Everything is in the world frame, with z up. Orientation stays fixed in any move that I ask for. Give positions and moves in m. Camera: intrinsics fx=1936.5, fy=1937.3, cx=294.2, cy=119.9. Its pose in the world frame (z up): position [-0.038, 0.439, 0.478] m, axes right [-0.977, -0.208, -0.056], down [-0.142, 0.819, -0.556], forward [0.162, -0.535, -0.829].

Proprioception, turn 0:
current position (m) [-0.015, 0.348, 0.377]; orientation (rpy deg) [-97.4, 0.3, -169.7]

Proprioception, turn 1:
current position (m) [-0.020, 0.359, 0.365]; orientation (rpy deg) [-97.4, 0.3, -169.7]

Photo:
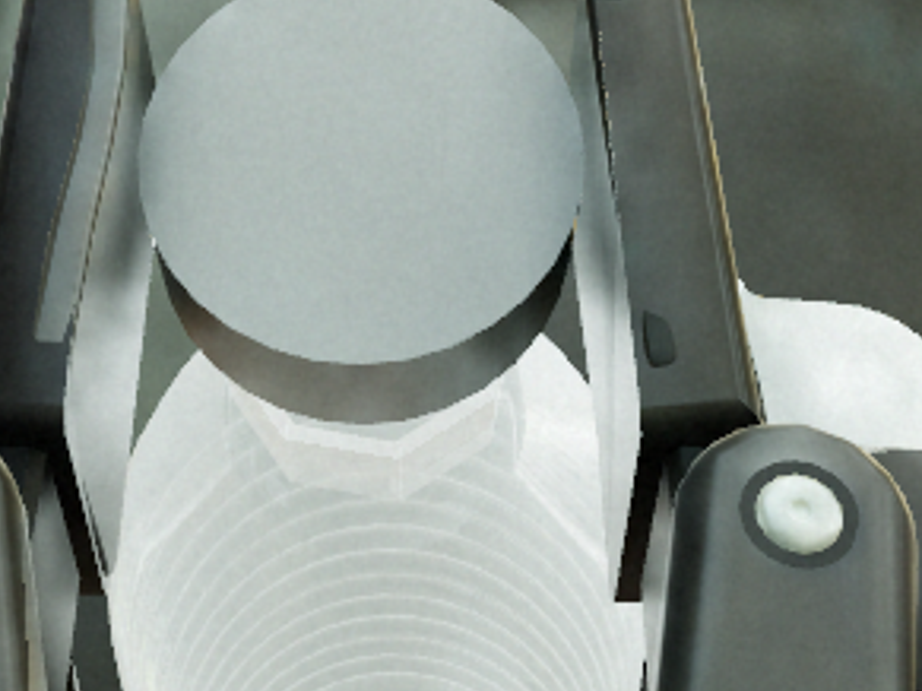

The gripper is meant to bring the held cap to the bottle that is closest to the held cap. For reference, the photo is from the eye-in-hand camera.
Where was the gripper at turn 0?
[-0.015, 0.348, 0.377]
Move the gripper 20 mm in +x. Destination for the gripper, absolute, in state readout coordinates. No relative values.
[0.000, 0.359, 0.365]
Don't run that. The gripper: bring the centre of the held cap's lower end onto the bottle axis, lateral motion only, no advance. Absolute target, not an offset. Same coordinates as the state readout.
[-0.019, 0.354, 0.365]
